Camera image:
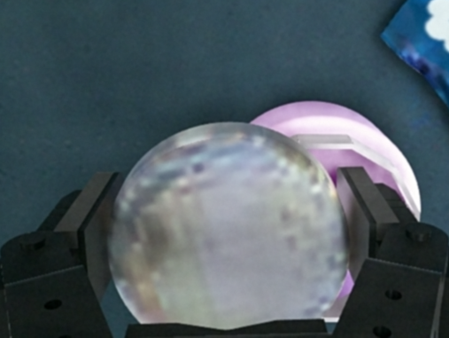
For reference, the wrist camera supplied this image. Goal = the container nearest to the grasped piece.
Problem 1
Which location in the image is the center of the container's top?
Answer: (321, 236)
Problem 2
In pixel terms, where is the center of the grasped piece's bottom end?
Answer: (229, 232)
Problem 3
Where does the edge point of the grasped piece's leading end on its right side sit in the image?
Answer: (344, 214)
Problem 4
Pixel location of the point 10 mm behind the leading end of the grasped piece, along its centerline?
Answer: (229, 253)
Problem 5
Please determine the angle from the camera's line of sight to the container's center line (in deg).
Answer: 30
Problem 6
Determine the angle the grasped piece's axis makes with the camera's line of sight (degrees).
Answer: 29
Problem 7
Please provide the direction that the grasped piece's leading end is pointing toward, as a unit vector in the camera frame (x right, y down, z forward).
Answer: [-0.03, -0.23, 0.97]
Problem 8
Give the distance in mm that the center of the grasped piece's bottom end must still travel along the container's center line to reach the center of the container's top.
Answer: 4 mm
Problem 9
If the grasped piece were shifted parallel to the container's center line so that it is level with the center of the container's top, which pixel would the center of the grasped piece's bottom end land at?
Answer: (229, 225)
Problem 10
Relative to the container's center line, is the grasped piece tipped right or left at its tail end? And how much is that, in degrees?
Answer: 0 degrees
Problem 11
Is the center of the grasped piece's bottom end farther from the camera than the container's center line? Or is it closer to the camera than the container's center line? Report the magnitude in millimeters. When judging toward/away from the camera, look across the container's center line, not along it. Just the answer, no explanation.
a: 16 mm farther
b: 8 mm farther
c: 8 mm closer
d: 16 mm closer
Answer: c
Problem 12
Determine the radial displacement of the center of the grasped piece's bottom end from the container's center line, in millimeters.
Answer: 25
